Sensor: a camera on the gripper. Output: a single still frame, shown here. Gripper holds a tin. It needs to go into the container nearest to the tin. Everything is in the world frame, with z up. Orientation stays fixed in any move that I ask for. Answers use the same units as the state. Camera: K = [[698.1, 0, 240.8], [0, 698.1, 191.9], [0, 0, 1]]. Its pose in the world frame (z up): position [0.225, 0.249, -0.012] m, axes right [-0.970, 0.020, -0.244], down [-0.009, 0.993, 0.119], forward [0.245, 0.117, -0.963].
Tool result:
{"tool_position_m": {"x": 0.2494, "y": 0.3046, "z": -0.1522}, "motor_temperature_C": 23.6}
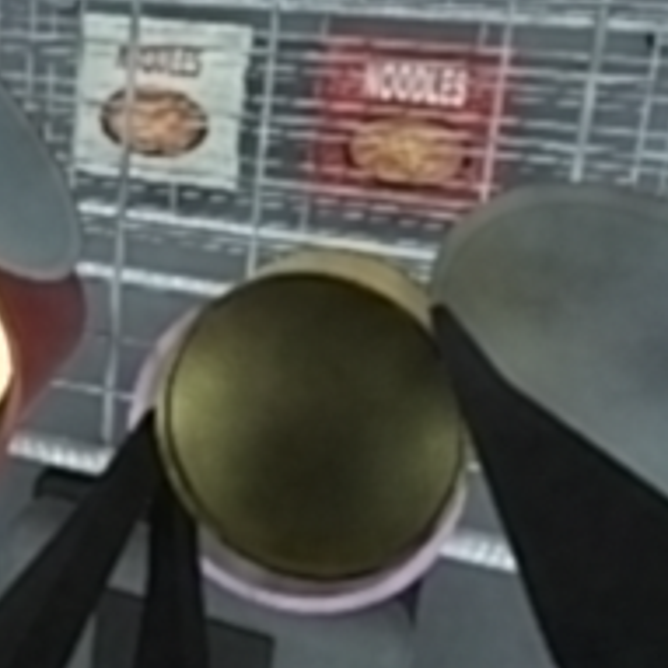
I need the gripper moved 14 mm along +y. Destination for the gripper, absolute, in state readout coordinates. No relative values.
{"x": 0.2494, "y": 0.3186, "z": -0.1522}
